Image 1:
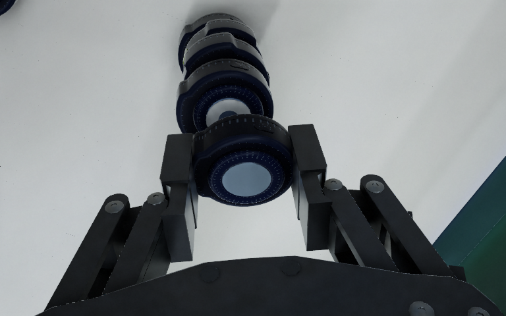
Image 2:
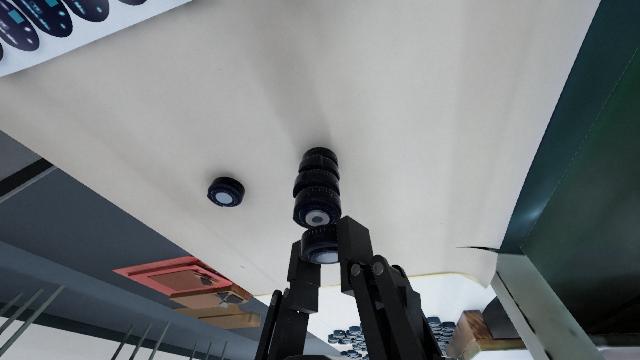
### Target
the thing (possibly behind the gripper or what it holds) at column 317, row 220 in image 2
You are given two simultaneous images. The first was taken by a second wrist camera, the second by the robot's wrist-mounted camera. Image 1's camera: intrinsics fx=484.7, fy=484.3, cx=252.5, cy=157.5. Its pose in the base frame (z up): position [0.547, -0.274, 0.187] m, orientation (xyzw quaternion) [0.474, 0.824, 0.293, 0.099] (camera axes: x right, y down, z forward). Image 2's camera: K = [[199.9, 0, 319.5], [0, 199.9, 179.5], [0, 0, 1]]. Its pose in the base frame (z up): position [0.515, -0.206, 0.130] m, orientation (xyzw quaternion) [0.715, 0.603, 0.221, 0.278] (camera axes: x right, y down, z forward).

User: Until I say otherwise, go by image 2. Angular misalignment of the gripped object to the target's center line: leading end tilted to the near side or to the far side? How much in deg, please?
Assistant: near side, 8°
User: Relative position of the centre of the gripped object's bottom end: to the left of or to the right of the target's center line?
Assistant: right
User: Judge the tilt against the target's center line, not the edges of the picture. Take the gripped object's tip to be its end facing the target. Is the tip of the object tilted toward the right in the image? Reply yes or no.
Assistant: no
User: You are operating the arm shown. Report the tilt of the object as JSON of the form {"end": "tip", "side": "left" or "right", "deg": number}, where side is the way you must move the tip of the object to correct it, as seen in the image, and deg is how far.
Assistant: {"end": "tip", "side": "right", "deg": 4}
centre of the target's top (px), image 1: [228, 120]
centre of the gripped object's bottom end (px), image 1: [241, 150]
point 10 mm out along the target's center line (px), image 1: [231, 137]
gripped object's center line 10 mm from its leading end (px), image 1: [243, 175]
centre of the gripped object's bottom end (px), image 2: [326, 236]
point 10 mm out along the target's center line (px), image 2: [316, 234]
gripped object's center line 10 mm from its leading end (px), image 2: [328, 254]
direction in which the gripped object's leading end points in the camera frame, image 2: [-0.05, -0.76, 0.64]
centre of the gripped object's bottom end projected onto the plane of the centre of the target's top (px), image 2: [326, 221]
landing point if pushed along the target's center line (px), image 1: [238, 133]
